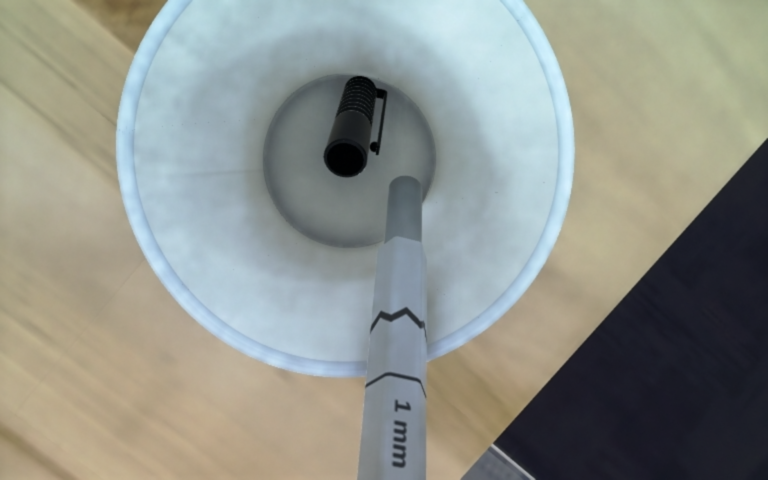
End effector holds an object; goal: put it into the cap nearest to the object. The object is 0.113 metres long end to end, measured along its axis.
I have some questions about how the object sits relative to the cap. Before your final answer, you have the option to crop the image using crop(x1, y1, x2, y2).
crop(300, 80, 530, 310)
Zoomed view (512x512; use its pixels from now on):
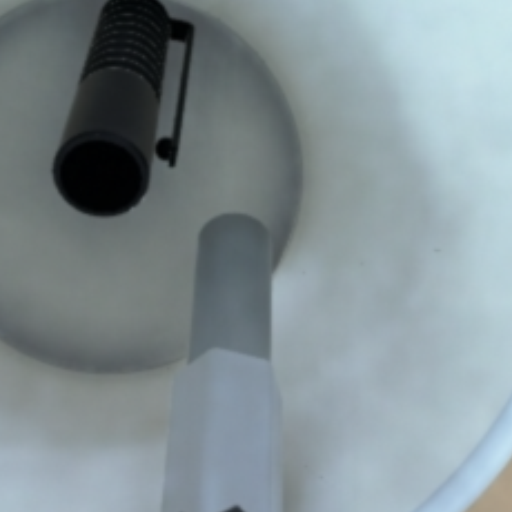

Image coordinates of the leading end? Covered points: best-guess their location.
(234,244)

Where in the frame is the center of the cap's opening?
(100,176)

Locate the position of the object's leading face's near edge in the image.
(240,213)

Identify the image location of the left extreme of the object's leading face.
(197,239)

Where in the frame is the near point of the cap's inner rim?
(104,140)

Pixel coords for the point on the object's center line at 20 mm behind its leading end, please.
(229,349)

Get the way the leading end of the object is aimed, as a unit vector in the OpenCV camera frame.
[0.05, -0.63, 0.77]

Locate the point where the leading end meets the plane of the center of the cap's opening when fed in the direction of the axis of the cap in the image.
(237,193)

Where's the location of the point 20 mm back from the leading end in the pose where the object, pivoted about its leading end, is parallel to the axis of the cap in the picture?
(228,347)
